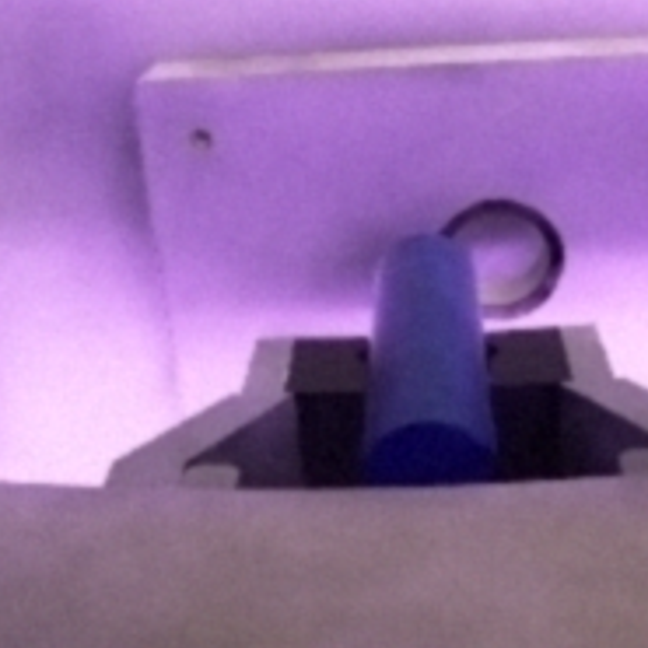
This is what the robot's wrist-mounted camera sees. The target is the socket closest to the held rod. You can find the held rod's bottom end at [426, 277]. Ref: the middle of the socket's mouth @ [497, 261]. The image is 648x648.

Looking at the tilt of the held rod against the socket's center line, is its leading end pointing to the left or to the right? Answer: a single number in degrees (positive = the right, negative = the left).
0
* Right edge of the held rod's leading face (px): [477, 272]
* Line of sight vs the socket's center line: 27°
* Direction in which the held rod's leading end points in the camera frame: [0.08, -0.31, 0.95]
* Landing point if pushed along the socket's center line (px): [425, 252]
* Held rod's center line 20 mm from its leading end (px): [427, 346]
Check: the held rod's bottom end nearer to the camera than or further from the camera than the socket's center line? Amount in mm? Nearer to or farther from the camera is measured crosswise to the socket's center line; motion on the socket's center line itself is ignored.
2.9 mm nearer
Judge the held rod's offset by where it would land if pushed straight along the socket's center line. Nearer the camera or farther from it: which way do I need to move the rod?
Farther from it.
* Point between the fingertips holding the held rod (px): [428, 375]
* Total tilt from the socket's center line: 0°
